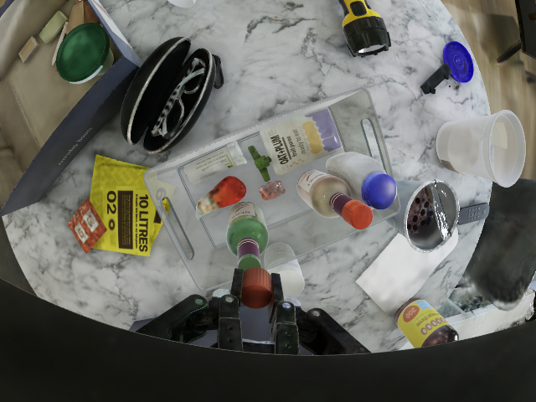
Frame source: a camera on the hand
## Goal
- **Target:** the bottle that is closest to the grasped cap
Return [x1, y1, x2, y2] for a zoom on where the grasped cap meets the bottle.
[210, 220, 310, 320]
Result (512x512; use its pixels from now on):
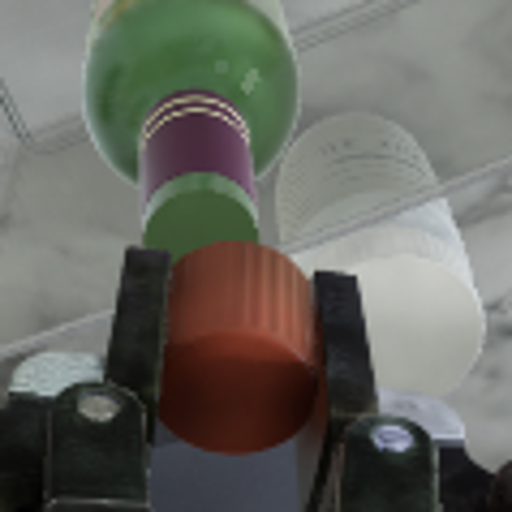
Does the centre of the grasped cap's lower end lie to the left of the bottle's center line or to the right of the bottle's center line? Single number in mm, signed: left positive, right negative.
-4.6
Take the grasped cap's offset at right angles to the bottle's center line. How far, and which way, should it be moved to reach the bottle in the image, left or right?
4.6 mm left
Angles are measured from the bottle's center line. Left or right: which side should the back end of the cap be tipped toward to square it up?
Right
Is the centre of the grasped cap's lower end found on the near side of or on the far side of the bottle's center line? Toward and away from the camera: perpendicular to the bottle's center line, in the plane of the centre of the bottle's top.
near side
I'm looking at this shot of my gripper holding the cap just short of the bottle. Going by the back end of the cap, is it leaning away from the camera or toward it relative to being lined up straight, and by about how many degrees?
Away from the camera, 6.7°
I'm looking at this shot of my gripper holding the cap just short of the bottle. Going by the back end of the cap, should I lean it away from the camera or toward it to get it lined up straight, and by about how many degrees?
Toward the camera, 6.7°
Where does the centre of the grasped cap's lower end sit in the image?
(235, 305)
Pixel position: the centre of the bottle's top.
(201, 242)
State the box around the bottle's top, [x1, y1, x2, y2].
[143, 190, 259, 293]
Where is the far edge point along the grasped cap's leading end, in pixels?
(241, 366)
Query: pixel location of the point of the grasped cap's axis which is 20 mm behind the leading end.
(233, 389)
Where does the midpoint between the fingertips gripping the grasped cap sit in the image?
(231, 314)
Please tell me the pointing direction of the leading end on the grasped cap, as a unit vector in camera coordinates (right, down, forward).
[-0.03, -0.33, 0.94]
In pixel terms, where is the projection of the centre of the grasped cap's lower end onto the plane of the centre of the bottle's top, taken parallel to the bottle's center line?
(224, 207)
